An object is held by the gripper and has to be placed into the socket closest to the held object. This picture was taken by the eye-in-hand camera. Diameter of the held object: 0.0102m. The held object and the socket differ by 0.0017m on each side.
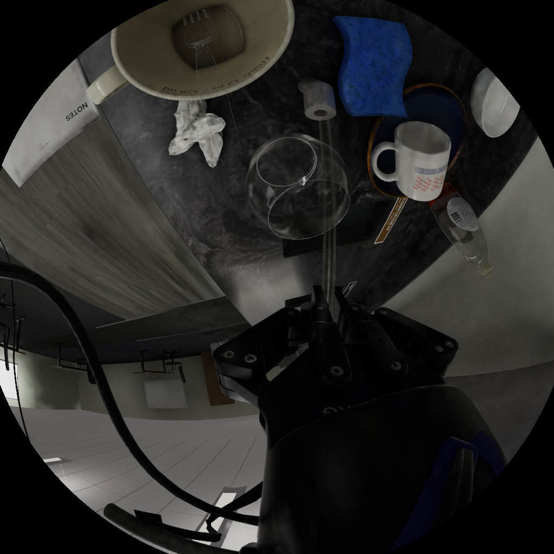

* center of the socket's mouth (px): (320, 113)
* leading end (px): (324, 120)
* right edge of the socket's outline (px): (327, 113)
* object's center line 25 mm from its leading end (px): (325, 138)
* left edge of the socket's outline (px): (313, 113)
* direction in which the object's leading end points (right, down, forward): [0.03, -1.00, -0.02]
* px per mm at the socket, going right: 1.0
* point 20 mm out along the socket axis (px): (322, 129)
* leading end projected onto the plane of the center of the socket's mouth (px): (323, 114)
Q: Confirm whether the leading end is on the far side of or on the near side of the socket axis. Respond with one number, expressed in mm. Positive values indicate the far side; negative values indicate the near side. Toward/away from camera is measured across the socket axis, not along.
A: 2
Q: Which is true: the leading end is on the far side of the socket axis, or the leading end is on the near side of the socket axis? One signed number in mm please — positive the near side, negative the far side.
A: -2
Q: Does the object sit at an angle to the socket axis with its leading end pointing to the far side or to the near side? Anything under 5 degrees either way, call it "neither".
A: far side
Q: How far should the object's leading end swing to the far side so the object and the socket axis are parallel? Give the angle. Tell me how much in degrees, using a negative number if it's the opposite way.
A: -12.2
